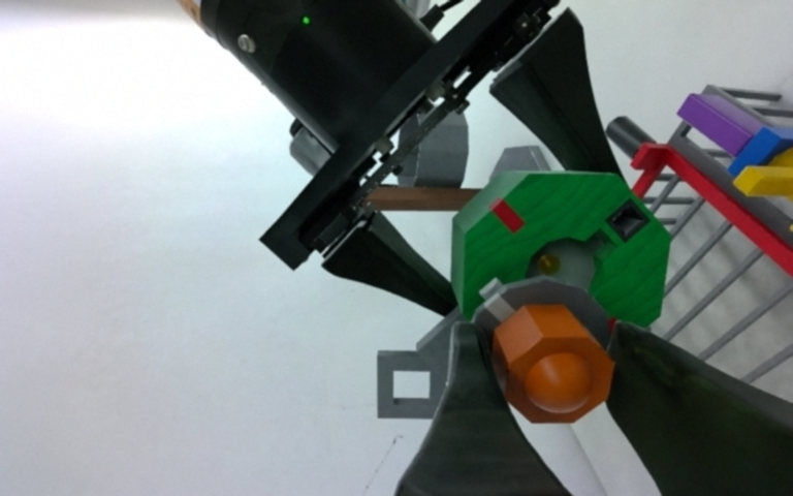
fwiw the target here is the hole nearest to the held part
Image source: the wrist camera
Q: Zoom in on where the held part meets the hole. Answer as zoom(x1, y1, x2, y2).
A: zoom(320, 110, 650, 440)
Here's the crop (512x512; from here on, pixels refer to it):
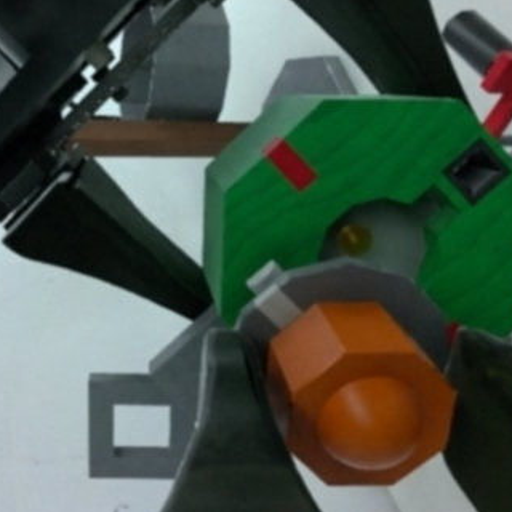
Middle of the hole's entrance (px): (379, 257)
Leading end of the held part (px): (313, 323)
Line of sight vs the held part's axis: 33.3°
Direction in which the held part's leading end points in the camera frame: [0.00, -0.34, 0.94]
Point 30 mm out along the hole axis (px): (446, 304)
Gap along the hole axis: 0.007 m
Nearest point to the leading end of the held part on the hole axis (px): (392, 266)
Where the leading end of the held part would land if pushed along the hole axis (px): (304, 311)

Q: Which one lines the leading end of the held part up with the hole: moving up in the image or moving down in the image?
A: Up

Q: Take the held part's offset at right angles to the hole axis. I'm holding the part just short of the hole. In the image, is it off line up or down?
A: down

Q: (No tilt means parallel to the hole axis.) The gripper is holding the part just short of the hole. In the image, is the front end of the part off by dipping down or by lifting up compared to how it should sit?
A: up

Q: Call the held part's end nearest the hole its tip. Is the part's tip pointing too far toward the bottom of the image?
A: No
